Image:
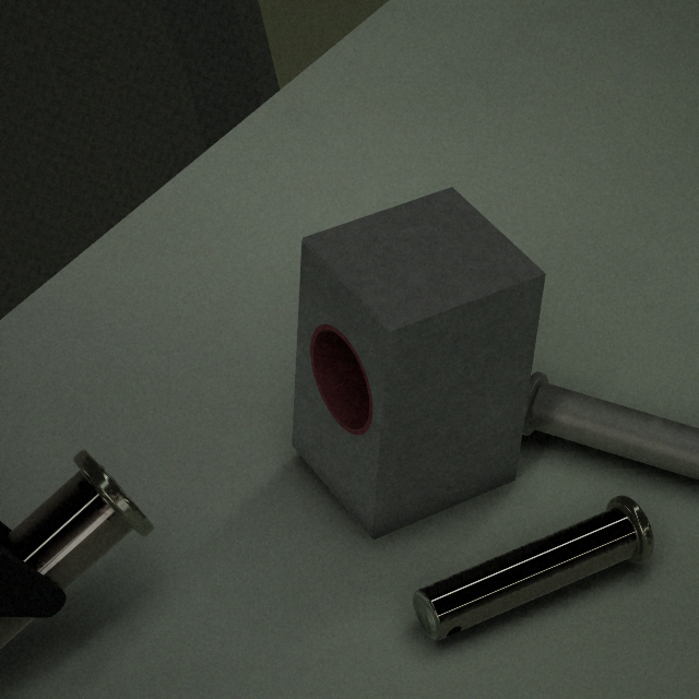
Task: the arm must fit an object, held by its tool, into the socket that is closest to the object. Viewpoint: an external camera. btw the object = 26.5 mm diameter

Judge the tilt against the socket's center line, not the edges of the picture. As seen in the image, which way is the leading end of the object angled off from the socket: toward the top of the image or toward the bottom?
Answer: top
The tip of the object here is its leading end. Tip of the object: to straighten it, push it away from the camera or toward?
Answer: Away
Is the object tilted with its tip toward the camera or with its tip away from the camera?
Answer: It's tilted 19.6° with its tip toward the camera.
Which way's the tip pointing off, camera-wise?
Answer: Toward the camera.
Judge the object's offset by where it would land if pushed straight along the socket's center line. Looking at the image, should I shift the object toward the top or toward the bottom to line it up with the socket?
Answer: Shift it toward the top of the image.
